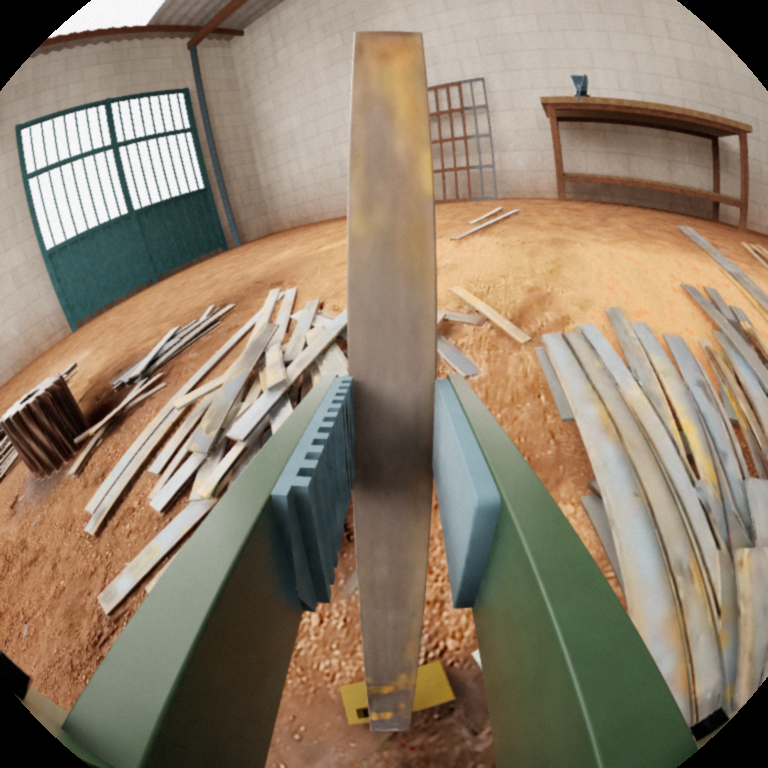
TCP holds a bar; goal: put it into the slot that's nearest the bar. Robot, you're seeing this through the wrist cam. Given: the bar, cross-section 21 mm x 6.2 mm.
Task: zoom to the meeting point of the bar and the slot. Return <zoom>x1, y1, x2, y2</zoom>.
<zoom>310, 618, 460, 768</zoom>
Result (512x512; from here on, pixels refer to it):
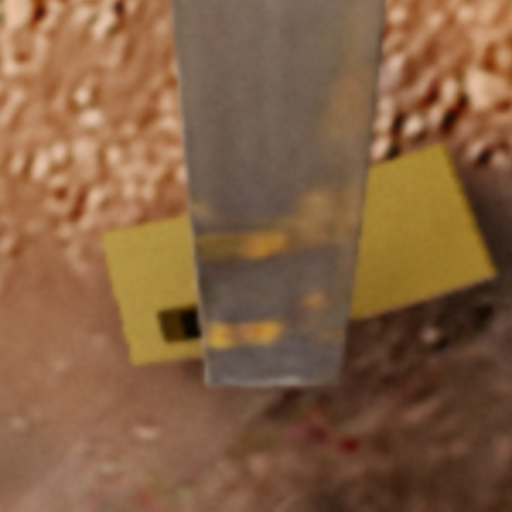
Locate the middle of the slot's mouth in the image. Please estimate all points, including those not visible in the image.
(221, 315)
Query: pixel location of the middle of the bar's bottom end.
(273, 370)
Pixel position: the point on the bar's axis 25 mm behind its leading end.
(274, 315)
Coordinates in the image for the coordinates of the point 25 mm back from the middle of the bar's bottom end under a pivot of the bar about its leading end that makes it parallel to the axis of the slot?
(243, 377)
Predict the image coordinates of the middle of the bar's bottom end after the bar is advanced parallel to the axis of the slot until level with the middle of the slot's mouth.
(280, 369)
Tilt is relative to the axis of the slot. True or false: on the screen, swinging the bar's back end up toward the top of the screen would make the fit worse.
True
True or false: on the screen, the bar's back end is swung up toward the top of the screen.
True
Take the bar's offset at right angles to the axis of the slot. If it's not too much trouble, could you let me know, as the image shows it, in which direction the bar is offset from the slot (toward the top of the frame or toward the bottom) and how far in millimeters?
Toward the bottom of the frame, 10 mm
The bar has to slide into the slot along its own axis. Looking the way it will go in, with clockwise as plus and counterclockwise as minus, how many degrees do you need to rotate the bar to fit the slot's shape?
-12°
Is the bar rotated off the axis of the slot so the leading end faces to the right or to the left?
left
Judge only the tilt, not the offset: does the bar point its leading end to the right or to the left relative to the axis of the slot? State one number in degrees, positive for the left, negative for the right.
9
